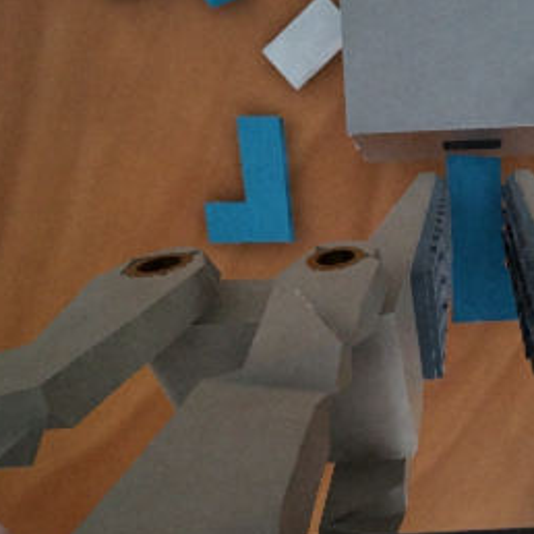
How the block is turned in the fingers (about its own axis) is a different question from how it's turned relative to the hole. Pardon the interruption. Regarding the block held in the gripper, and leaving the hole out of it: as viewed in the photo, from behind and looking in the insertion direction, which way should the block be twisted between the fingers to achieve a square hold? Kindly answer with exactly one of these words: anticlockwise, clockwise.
anticlockwise
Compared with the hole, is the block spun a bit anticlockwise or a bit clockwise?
clockwise
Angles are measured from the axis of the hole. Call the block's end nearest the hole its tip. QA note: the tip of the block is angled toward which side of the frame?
Right
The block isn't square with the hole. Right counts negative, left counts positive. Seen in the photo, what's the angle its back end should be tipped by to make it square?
-1.6°
